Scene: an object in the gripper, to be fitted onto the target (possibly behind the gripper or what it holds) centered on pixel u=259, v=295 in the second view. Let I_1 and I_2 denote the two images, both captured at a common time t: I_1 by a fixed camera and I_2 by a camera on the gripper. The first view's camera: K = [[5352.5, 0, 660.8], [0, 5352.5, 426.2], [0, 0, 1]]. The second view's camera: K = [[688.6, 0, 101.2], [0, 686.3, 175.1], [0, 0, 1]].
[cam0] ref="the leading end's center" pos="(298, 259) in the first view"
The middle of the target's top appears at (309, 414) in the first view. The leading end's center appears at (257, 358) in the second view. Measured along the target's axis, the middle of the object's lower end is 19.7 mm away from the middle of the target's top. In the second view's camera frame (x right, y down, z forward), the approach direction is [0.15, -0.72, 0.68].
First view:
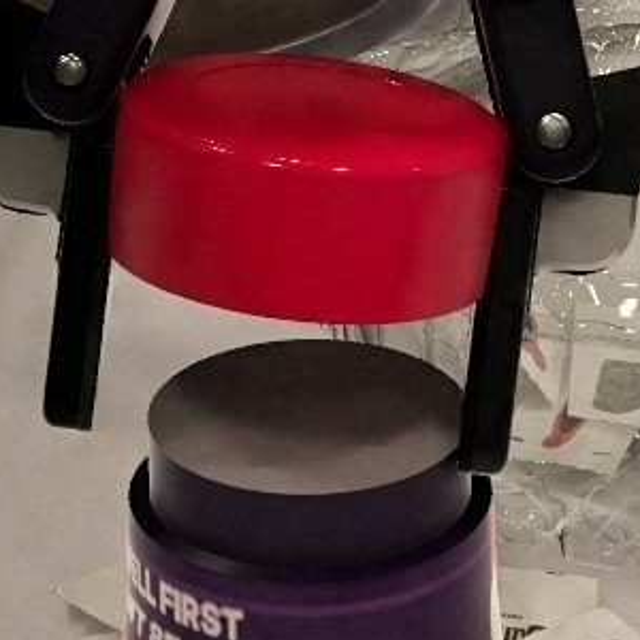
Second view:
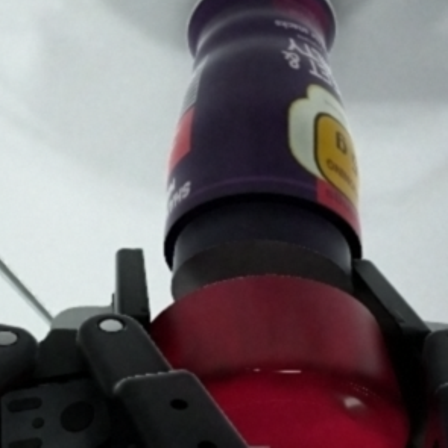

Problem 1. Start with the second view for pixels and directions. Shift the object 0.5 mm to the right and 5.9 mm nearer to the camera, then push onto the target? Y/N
No. That move goes the wrong way. Swing the object's tail end 8° to the left and 8° further from the camera, pivoting on its leading end. Move the object 0.5 mm to the right and 5.9 mm further from the camera. Then slide it straight on.
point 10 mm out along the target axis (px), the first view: (308, 346)
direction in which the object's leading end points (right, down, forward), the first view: [-0.13, 0.93, 0.33]
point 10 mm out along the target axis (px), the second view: (259, 332)
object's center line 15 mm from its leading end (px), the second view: (268, 421)
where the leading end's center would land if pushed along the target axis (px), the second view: (257, 281)
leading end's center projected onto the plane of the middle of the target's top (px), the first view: (300, 393)
